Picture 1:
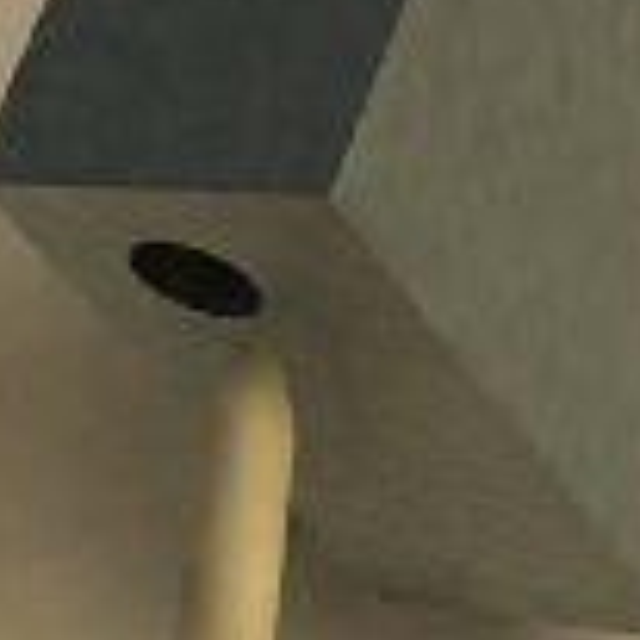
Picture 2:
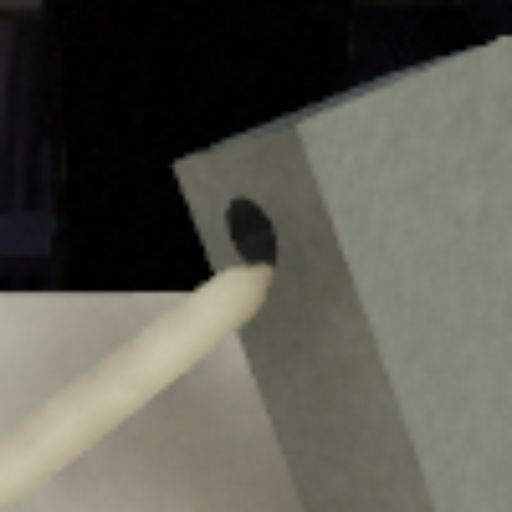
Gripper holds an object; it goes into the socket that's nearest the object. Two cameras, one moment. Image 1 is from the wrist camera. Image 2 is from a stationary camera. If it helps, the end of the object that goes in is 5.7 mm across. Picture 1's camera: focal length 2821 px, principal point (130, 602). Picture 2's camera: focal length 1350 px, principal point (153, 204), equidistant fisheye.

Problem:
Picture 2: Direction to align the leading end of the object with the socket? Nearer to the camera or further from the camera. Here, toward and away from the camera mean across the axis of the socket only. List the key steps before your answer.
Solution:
Picture 2: leading end at (266, 271), socket at (251, 234)
Picture 1: leading end at (257, 345), socket at (195, 280)
Let g be the gap along the axis, d the offset away from picture 2's camera, and s the offset downward in picture 2
s ≈ 4.3 mm
In picture 2 it looks 0.3 mm out along the axis: 0.84 g + 0.54 d - 0.01 s = 0.3
In picture 1 it looks 4.7 mm across the axis (right is positive): -0.66 d + 0.75 s = 4.7
Solving: g = 1.8 mm, d = -2.2 mm
Answer: Further

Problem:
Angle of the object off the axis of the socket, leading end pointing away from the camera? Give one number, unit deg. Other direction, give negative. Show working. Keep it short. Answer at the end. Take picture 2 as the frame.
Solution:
If it were straight, the object would be seen about 58° from end-on
It's seen about 48° from end-on
Its tail end leans 58 - 48 = 10° nearer to the camera, so its leading end points further from the camera
Answer: 10

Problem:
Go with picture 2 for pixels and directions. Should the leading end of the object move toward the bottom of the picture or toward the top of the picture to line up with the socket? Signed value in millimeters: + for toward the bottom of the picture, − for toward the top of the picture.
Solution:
-4.3
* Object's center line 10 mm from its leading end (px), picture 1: (238, 504)
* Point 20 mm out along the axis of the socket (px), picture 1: (73, 584)
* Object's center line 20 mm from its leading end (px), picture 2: (143, 366)
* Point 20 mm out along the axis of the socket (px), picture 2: (97, 304)
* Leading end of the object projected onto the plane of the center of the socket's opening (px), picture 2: (279, 265)
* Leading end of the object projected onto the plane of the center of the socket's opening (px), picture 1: (267, 317)
